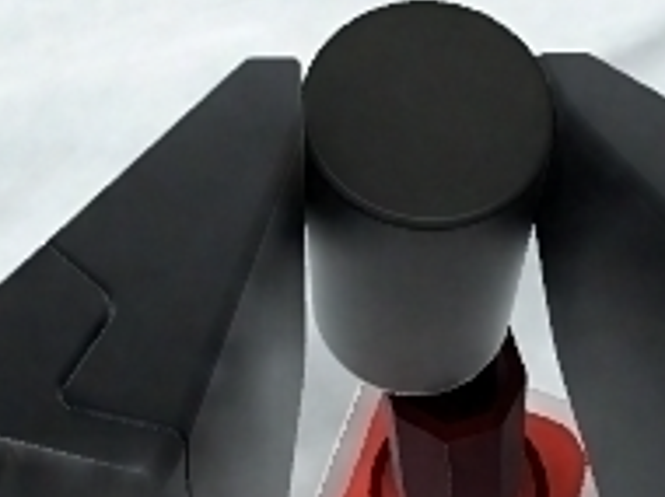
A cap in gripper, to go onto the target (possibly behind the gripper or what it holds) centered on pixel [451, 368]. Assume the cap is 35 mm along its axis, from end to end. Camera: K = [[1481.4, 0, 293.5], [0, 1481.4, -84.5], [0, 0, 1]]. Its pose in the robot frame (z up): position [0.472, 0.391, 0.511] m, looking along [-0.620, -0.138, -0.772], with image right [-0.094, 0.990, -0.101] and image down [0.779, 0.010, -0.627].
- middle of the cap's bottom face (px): [411, 296]
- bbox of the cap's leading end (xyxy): [311, 203, 510, 396]
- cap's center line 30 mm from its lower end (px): [424, 137]
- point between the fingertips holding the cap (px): [395, 124]
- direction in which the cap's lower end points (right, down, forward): [0.04, 0.57, 0.82]
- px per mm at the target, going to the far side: 11.3
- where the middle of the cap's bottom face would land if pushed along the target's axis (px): [414, 327]
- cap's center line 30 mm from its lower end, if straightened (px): [393, 109]
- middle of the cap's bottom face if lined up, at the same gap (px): [450, 338]
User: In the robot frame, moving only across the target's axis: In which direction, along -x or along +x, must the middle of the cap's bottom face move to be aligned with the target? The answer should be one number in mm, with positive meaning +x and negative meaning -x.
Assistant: 4
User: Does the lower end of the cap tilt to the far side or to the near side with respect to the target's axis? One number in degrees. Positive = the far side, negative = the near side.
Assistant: 4
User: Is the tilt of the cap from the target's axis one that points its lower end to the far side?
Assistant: yes
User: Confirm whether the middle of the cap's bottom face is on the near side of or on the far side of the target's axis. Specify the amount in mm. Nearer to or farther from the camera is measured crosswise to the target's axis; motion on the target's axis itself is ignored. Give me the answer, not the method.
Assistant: far side, 4 mm
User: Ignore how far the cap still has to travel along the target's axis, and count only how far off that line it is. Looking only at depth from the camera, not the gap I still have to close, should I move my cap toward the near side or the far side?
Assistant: Toward the near side.
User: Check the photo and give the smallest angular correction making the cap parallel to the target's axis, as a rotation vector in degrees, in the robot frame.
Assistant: [4, -4, 0]
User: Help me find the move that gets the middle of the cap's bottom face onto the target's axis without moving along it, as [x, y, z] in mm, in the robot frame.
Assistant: [3.6, 3.4, 0.0]
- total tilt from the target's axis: 6 deg
